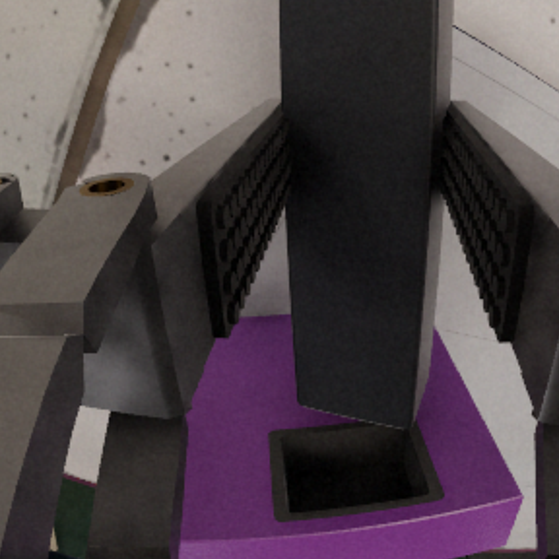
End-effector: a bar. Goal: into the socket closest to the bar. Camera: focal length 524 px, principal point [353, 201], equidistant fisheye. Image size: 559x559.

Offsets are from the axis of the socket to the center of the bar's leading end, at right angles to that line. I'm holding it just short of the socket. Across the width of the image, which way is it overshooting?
To the right.
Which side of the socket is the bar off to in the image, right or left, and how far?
Right, 4 mm
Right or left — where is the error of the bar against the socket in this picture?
Right
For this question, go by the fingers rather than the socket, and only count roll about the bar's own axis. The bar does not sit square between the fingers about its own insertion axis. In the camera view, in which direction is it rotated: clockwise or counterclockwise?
Clockwise
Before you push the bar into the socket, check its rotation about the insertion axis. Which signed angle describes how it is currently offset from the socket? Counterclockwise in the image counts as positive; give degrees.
-28°
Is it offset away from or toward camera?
Away
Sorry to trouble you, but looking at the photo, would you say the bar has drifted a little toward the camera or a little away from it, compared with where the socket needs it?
away
